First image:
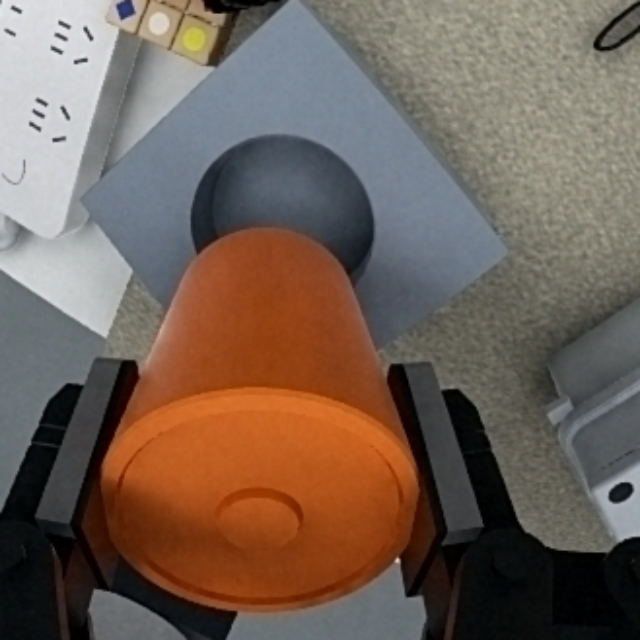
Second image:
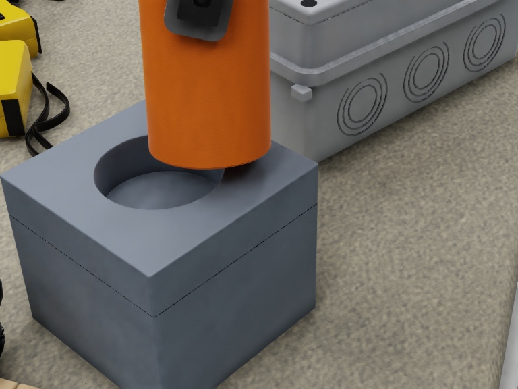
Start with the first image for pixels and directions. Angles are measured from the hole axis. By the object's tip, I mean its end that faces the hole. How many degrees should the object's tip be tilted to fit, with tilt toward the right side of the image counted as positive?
13°
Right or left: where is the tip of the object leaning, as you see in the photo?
left
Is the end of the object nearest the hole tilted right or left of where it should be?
left
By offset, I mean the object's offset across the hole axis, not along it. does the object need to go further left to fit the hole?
no
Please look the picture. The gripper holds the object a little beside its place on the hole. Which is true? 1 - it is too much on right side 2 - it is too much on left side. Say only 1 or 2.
2
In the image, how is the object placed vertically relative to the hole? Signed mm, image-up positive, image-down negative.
-21.0 mm
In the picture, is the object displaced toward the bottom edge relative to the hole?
Yes
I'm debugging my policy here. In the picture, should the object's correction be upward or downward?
Upward
